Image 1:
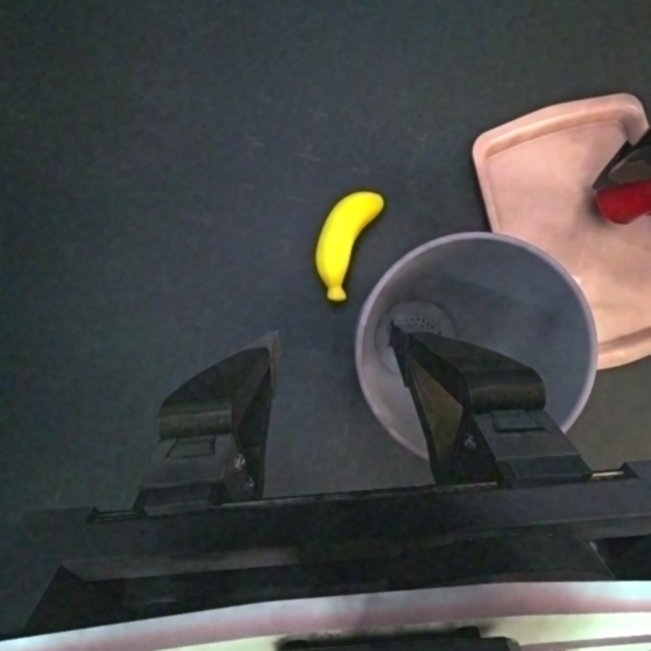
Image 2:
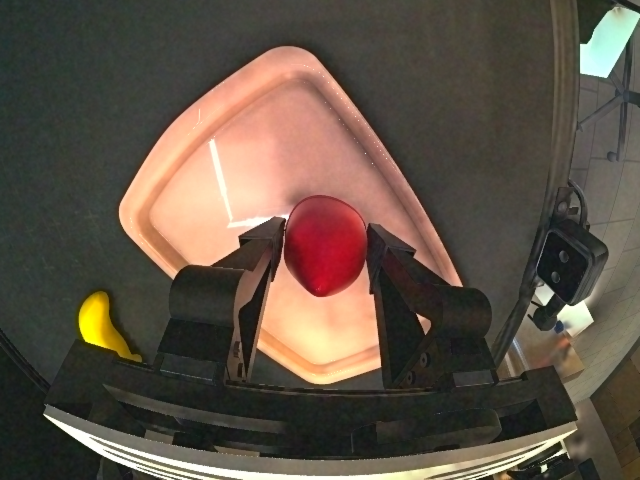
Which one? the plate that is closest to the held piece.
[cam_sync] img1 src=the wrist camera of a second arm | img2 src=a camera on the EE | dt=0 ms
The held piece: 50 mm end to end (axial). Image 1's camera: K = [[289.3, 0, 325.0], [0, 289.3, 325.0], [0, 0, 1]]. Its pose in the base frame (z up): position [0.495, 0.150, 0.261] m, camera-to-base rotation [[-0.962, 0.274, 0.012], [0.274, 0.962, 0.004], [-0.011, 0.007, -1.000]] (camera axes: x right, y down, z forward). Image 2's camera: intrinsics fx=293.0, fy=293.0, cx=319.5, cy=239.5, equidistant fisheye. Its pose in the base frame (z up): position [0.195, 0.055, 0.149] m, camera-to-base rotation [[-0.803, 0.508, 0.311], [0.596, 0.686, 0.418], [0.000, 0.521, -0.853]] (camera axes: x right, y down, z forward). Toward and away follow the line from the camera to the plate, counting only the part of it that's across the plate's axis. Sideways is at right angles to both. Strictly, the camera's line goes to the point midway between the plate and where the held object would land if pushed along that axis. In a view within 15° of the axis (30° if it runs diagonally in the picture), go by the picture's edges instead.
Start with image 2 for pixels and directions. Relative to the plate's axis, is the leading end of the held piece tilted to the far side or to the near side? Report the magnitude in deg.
far side, 7°
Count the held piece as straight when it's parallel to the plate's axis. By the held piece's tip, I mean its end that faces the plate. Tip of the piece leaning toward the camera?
No
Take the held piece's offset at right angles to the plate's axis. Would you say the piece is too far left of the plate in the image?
No
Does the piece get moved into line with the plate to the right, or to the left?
left
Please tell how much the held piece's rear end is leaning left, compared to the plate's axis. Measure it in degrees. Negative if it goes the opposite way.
-1
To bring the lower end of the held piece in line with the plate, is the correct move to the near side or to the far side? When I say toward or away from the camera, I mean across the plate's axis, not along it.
far side
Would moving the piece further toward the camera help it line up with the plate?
No
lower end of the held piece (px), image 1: (617,200)
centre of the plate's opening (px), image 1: (589,234)
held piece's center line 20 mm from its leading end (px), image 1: (645,186)
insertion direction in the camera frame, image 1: [0.01, -0.01, 1.00]
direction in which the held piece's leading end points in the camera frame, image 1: [-0.04, 0.10, 0.99]
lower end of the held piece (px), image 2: (323,234)
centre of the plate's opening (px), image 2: (311,273)
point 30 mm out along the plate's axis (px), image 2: (309,310)
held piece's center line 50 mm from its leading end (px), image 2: (327,289)
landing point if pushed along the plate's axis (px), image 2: (323,228)
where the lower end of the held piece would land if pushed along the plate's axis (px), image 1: (610,203)
